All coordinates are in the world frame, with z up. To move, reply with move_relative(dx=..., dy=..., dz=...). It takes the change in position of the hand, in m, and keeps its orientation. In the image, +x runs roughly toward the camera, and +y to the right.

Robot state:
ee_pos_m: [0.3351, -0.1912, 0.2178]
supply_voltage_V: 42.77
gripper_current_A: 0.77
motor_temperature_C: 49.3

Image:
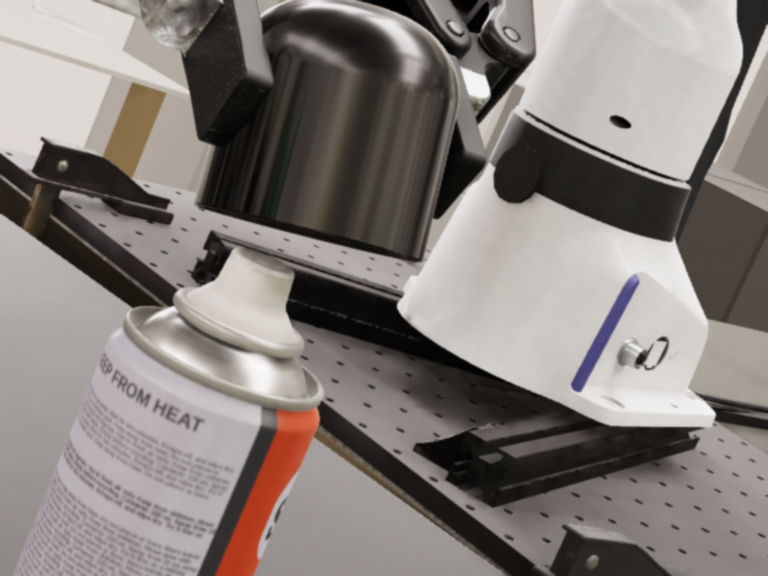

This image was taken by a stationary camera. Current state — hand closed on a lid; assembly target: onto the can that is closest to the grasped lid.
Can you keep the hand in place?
move_relative(dx=0.0000, dy=0.0000, dz=0.0000)
